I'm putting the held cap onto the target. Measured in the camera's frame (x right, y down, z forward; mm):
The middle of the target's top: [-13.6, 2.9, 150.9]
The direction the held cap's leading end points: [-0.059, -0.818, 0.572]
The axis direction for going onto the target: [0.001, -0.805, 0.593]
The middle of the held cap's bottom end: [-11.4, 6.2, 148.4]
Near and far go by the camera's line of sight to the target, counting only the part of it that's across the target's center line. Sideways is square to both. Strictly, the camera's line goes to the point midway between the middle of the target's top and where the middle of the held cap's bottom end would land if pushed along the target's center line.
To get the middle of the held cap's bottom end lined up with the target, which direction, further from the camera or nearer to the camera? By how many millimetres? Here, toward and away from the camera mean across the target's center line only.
Further, 0.4 mm

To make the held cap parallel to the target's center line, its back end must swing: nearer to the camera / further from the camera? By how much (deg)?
Nearer, 1°

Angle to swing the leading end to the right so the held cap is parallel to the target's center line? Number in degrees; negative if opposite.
4

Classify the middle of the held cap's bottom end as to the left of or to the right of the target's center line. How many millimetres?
Right, 2.2 mm
